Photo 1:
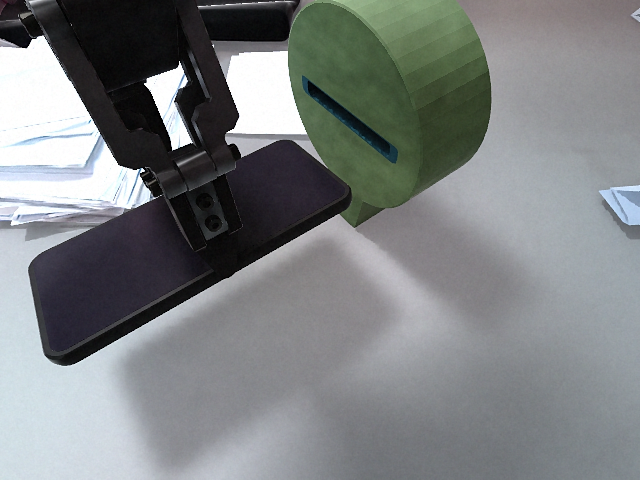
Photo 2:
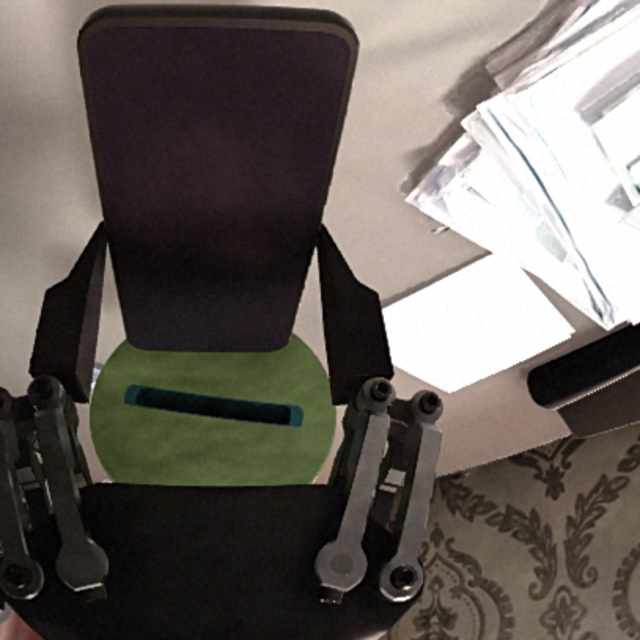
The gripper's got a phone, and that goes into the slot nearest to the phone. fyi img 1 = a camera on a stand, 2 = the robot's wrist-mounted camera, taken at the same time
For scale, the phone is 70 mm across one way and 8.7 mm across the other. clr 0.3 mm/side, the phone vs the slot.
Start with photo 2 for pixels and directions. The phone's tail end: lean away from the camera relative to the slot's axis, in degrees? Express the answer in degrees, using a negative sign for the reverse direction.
-1

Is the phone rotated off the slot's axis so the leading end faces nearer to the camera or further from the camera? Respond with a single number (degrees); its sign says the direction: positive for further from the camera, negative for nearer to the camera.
1

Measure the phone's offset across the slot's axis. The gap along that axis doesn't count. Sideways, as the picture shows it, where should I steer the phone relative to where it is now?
Further right

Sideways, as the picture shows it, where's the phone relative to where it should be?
Too far left

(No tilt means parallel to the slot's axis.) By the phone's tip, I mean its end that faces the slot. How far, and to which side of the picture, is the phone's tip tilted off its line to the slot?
2° to the left

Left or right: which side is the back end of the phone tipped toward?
Right

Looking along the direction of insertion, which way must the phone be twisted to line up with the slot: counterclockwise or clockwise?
clockwise

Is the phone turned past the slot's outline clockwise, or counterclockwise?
counterclockwise

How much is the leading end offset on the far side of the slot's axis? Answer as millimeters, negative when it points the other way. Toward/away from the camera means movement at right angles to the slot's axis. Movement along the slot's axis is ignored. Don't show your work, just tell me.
20.2

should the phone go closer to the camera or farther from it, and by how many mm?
closer to the camera, 20.2 mm
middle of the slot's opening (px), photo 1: [345, 116]
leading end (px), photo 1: [320, 166]
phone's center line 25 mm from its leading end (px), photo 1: [282, 185]
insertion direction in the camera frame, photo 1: [0.80, -0.50, 0.32]
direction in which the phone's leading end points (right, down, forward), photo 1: [0.82, -0.48, 0.31]
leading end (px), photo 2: [207, 345]
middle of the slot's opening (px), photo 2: [213, 406]
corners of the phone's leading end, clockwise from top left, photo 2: [138, 336], [276, 338], [278, 353], [137, 351]
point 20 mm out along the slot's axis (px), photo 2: [213, 387]
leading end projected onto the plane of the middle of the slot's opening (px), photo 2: [208, 368]
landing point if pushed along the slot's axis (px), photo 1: [350, 149]

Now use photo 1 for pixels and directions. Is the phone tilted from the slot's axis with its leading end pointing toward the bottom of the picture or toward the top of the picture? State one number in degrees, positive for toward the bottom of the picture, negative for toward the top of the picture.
1
